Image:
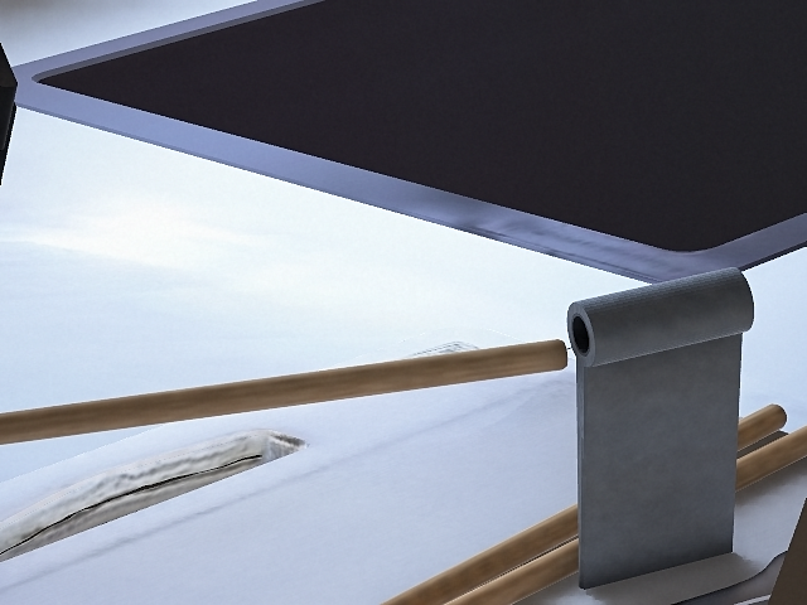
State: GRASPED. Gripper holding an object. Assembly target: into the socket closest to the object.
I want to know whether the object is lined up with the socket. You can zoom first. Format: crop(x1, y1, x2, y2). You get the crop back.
crop(450, 280, 610, 440)
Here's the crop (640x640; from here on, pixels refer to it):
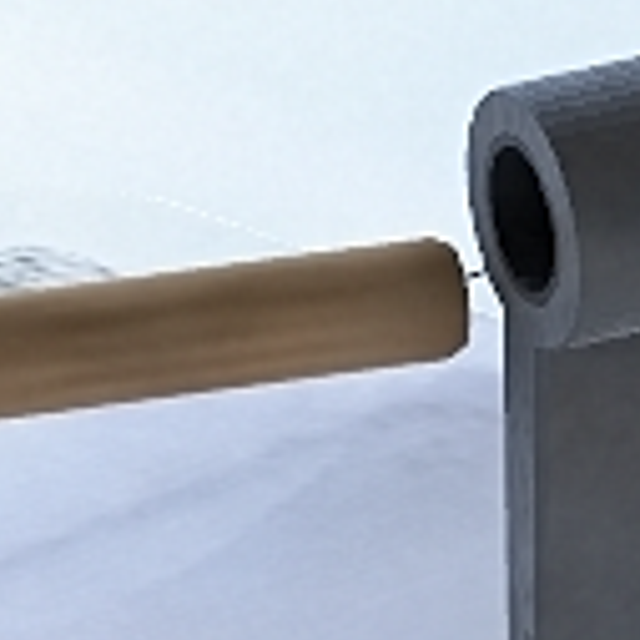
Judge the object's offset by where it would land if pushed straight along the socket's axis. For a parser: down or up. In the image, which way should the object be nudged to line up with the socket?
up
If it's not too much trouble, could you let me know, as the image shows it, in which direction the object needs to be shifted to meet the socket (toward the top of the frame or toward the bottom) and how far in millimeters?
Toward the top of the frame, 3.4 mm
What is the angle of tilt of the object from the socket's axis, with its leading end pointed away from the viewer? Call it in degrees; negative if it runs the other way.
-8.4
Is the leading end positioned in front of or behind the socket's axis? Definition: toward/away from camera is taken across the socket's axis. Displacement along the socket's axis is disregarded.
behind
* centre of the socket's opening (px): (522, 219)
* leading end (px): (458, 296)
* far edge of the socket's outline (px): (494, 226)
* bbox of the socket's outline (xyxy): [489, 144, 554, 294]
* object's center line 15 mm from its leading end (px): (197, 331)
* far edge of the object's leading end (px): (444, 299)
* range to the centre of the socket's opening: 62.4 cm
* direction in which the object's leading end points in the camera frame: [0.98, -0.13, 0.18]
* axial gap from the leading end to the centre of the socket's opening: 1.2 mm
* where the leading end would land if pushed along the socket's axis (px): (477, 291)
